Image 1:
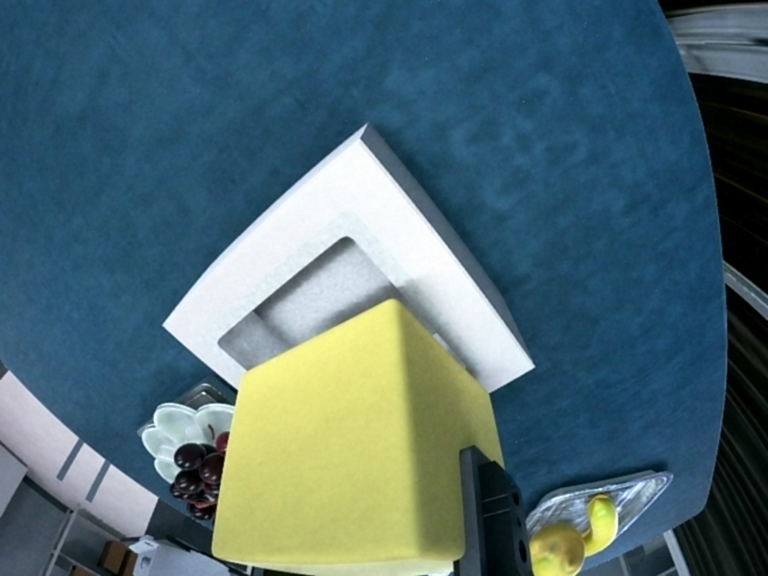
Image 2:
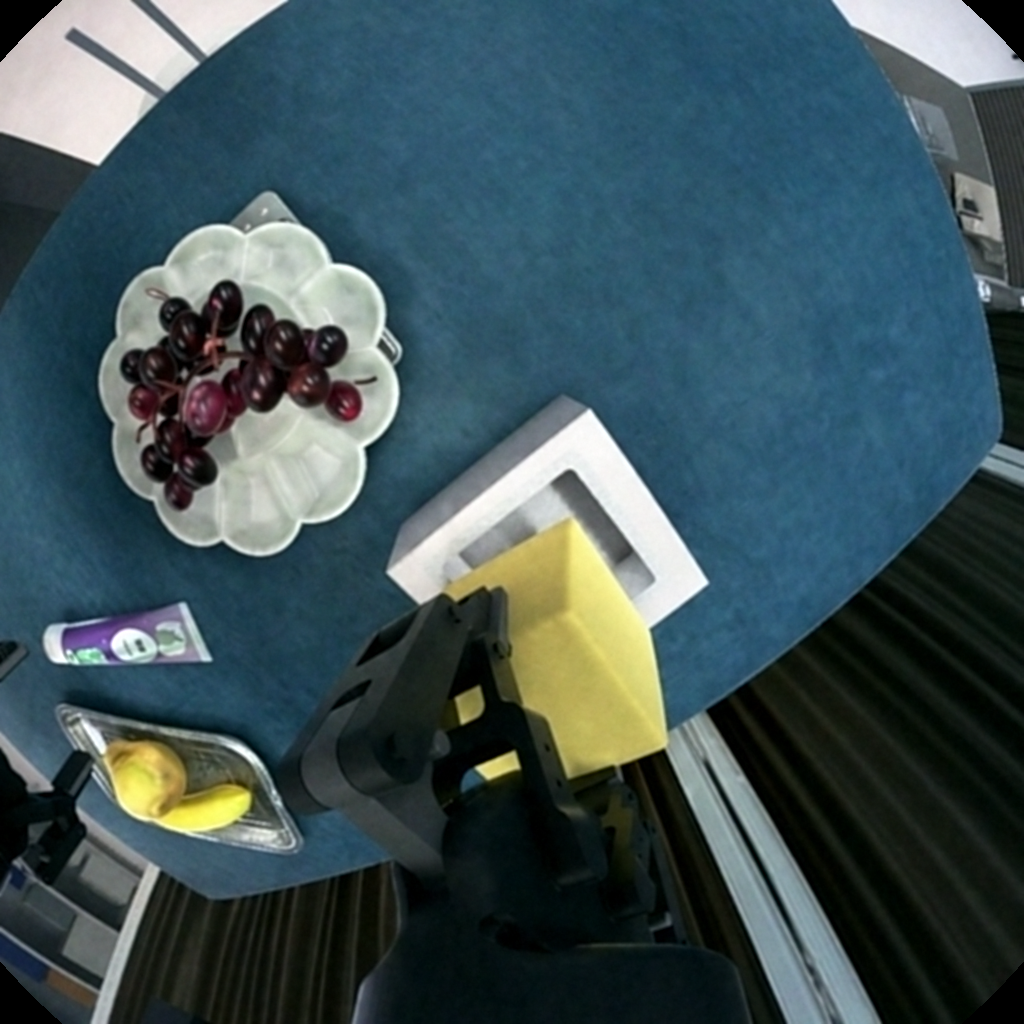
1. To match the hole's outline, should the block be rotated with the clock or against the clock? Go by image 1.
against
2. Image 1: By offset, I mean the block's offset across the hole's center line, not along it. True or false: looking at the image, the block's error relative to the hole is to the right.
True
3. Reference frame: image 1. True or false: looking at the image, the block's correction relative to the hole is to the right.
False
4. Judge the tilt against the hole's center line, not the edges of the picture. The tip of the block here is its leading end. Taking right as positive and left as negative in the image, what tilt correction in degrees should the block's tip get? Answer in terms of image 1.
4°
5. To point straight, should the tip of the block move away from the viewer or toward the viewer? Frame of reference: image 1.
away
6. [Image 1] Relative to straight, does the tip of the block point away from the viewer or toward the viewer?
toward
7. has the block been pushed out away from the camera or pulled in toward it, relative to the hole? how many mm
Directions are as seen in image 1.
pushed out away from the camera, 3 mm
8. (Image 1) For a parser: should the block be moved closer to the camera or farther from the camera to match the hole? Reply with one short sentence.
It should be moved closer to the camera.
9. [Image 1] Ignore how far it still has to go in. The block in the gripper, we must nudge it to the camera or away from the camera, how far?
To the camera, 3 mm.
